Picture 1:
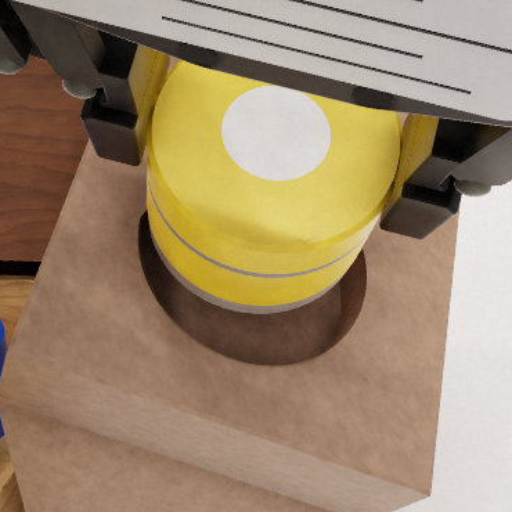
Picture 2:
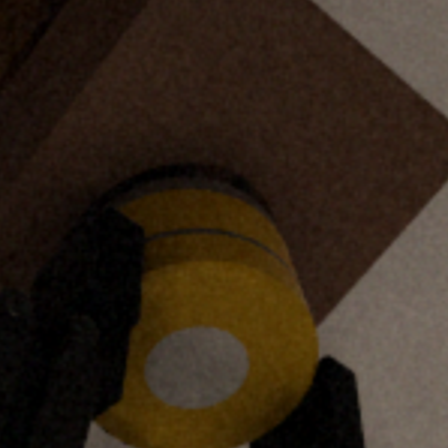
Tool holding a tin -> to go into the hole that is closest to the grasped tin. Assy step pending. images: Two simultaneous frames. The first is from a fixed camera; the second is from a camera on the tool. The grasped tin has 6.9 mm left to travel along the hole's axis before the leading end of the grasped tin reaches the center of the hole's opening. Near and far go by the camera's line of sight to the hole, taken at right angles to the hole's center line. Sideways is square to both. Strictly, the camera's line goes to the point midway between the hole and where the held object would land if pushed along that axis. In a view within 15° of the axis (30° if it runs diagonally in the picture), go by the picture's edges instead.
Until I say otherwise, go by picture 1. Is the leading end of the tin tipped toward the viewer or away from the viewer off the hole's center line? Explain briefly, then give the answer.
Leading end at (255, 213)
20 mm back along its center line: (269, 156)
If it were straight, that would be at (298, 149)
The difference has a component of 19.3 px toward the viewer
At about 4.97 px/mm, that's 19.3 / 4.97 = 3.9 mm
Its rear end leans asin(3.9 / 20) = 11° that way, so its leading end points away from the viewer
Answer: Away
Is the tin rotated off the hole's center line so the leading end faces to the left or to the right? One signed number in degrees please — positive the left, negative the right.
-9
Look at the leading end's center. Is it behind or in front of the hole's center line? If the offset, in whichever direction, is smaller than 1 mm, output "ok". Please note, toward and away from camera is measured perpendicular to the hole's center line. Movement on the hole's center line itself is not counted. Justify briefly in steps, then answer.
Picture 1: leading end at (255, 213), hole at (255, 251)
Picture 2: leading end at (178, 271), hole at (168, 270)
Let g be the gap along the axis, d the offset away from picture 1's camera, and s the offset to the right in picture 1
s ≈ -4.1 mm
In picture 1 it looks 5.3 mm out along the axis: 0.57 g + 0.82 d + 0.02 s = 5.3
In picture 2 it looks 1.1 mm out along the axis: 0.64 g - 0.07 d + 0.77 s = 1.1
Solving: g = 6.8 mm, d = 1.8 mm
Answer: Behind
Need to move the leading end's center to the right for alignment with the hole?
Yes
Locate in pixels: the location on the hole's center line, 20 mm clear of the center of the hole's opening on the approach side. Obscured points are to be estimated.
(298, 195)
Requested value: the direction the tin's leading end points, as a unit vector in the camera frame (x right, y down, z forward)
[-0.03, 0.37, 0.93]
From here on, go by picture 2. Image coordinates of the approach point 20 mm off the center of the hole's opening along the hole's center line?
(208, 335)
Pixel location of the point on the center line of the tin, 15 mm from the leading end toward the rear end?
(188, 322)
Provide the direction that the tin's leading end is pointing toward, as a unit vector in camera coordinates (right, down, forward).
[-0.10, -0.56, 0.82]
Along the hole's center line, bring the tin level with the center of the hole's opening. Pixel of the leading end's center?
(165, 251)
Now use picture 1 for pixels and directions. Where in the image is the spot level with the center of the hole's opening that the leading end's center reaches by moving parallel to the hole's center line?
(242, 232)
